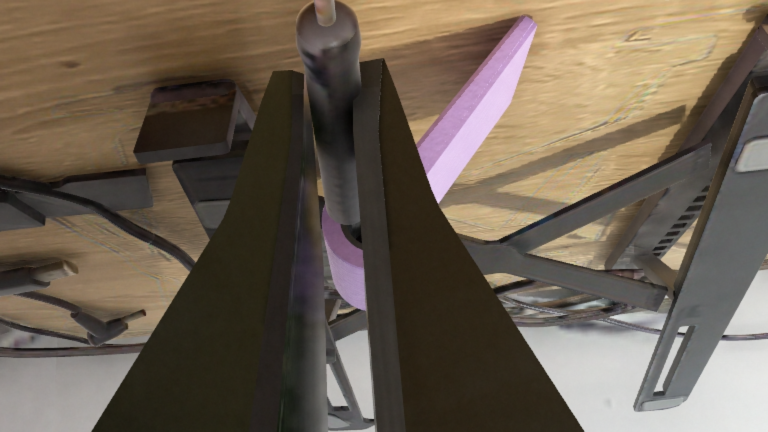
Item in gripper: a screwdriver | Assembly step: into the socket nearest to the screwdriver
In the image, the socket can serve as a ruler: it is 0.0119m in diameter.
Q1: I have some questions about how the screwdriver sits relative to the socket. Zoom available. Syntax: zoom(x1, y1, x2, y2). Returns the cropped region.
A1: zoom(210, 150, 430, 370)
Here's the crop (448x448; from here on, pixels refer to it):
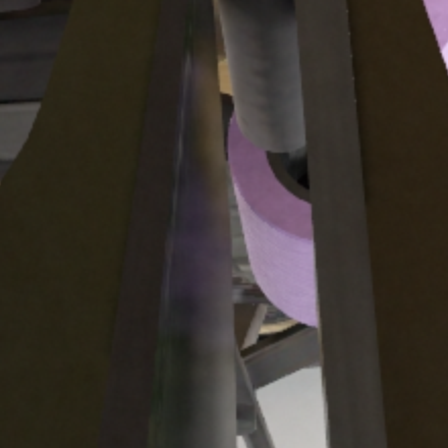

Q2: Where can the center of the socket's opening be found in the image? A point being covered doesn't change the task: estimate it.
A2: (335, 140)

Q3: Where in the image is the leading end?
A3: (281, 115)

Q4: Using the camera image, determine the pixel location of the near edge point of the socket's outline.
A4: (338, 196)

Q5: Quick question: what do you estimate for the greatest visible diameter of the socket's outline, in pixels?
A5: 116 px

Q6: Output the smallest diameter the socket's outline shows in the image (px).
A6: 109 px

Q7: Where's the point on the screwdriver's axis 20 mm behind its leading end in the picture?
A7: (270, 19)

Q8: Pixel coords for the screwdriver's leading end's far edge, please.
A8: (279, 74)

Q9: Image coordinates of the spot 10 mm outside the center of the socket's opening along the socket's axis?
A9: (335, 107)

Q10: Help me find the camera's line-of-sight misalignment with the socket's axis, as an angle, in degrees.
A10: 19°

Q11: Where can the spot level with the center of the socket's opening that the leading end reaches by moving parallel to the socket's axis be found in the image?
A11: (287, 175)

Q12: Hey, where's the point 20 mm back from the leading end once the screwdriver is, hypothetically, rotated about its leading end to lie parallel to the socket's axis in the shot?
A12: (272, 29)

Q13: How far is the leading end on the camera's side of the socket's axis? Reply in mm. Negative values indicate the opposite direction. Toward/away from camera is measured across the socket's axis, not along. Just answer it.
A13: 3.5

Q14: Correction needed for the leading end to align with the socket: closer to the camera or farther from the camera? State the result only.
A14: Farther

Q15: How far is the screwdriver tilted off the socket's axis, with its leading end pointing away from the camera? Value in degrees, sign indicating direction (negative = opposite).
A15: -3

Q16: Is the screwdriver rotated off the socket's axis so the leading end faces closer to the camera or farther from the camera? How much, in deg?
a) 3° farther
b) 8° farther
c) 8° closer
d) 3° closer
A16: d
